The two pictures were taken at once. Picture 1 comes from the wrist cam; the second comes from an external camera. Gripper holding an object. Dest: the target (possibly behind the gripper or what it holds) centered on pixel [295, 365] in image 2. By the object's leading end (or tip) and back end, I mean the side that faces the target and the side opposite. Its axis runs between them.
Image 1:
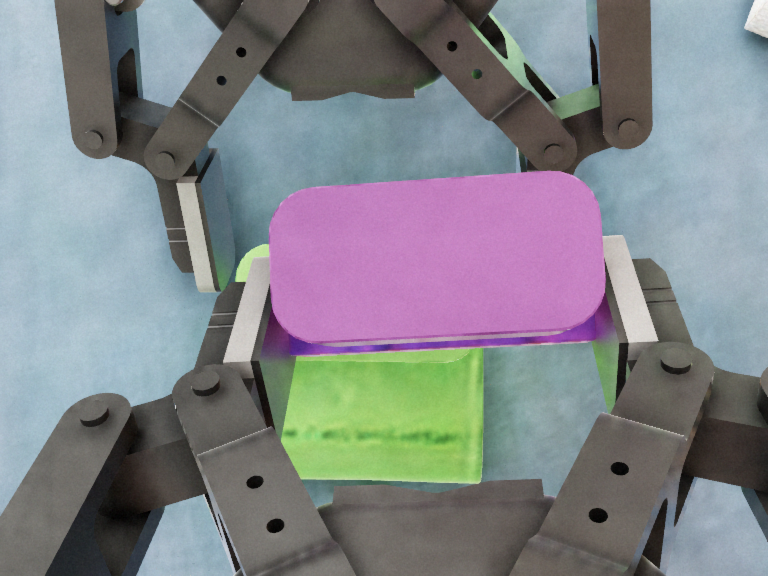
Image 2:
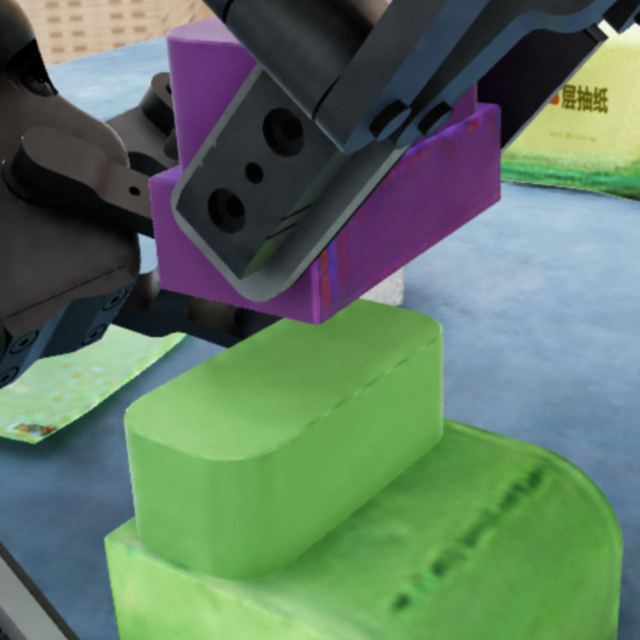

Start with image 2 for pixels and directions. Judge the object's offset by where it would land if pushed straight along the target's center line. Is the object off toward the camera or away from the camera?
away from the camera
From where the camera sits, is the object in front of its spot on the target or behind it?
behind
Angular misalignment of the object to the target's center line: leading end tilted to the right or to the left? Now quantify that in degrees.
0 degrees
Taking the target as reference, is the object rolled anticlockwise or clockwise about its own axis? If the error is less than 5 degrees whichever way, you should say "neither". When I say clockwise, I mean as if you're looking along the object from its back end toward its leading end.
neither
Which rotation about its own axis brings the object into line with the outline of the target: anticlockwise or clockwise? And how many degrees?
clockwise, 4 degrees
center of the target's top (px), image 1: (356, 302)
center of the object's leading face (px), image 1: (439, 280)
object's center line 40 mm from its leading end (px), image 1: (432, 259)
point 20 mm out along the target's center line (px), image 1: (346, 295)
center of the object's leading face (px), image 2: (343, 243)
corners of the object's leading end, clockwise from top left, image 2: (156, 291), (361, 182), (501, 204), (319, 328)
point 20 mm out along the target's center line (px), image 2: (288, 253)
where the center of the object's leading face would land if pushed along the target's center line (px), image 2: (346, 317)
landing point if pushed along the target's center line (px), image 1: (440, 285)
